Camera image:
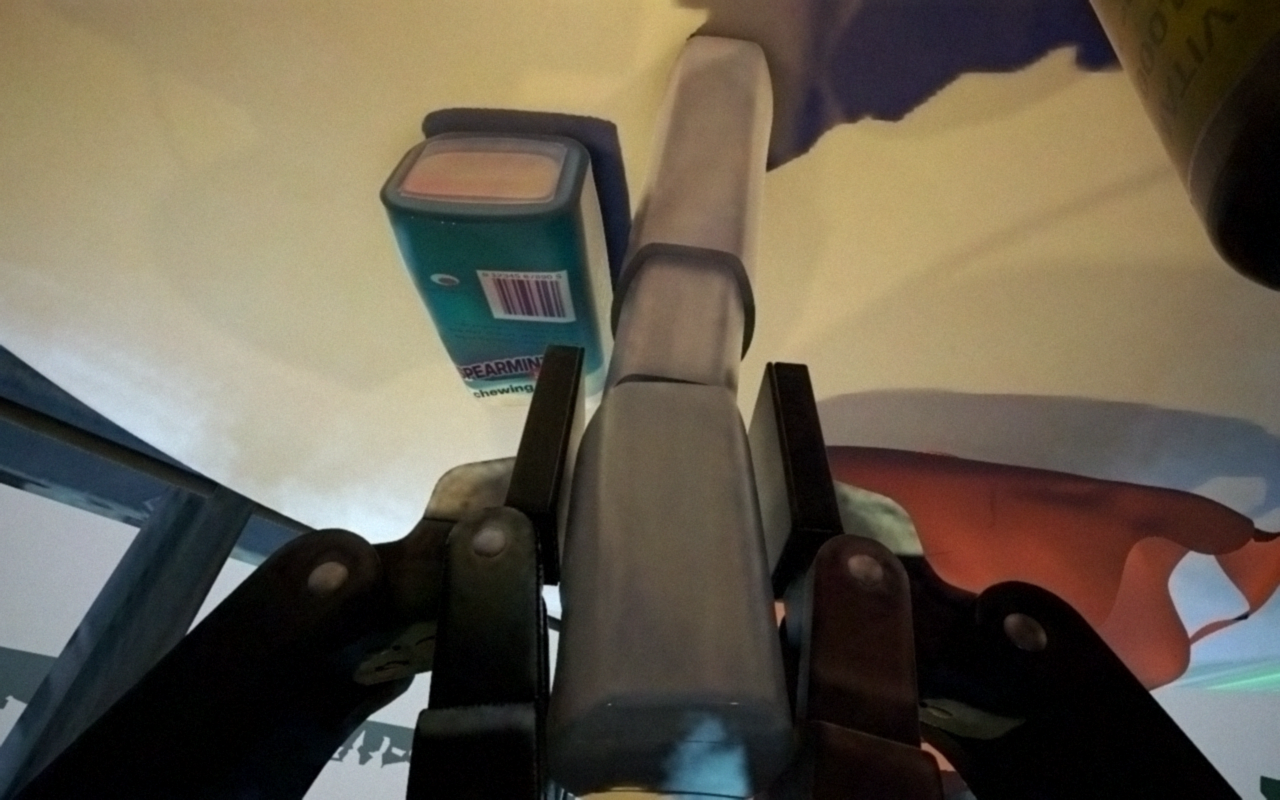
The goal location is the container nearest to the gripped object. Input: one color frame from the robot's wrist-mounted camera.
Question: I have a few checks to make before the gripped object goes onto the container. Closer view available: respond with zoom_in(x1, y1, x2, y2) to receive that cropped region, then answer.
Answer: zoom_in(310, 140, 970, 800)
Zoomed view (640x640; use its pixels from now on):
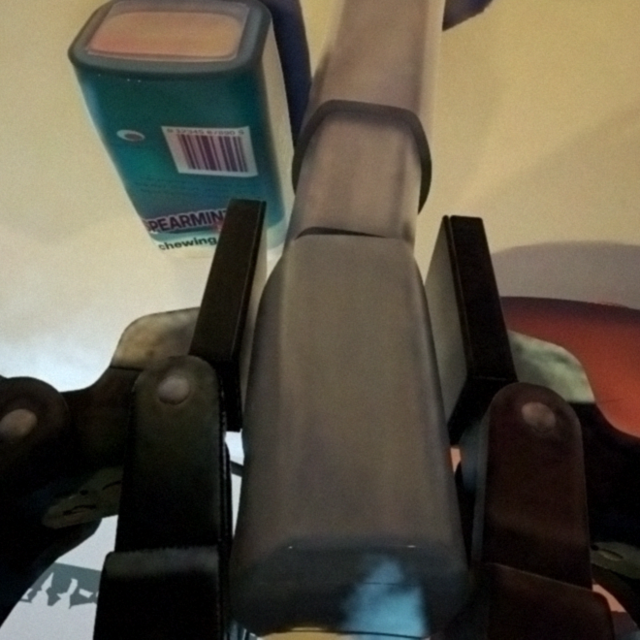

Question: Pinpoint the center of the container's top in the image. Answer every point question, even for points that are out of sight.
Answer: (342, 292)

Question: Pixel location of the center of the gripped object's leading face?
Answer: (339, 329)

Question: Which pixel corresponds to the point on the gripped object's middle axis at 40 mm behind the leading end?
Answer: (344, 583)

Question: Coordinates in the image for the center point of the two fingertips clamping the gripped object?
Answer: (351, 240)

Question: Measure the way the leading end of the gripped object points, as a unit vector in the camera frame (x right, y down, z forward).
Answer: [0.01, -0.70, 0.71]

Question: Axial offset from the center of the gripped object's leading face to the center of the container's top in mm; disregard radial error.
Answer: 8.4 mm

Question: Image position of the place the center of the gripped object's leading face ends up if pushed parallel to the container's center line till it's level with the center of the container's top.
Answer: (346, 287)

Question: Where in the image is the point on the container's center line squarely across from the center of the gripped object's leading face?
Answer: (336, 333)

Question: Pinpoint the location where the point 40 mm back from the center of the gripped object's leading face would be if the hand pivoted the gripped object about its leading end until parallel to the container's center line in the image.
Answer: (298, 591)

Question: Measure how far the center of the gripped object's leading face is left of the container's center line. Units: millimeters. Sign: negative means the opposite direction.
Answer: -0.5

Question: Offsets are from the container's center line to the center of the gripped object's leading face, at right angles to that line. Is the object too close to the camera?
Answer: Yes.

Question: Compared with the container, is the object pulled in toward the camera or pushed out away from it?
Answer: Pulled in

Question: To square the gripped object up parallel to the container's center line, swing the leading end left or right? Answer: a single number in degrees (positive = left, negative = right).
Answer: -8

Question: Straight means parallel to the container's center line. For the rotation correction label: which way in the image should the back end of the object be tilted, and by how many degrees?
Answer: Left, 8°

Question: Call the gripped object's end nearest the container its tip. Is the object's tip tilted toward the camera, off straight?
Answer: No.

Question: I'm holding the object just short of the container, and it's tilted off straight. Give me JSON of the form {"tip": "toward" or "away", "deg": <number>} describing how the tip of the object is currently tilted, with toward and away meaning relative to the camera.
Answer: {"tip": "away", "deg": 13}
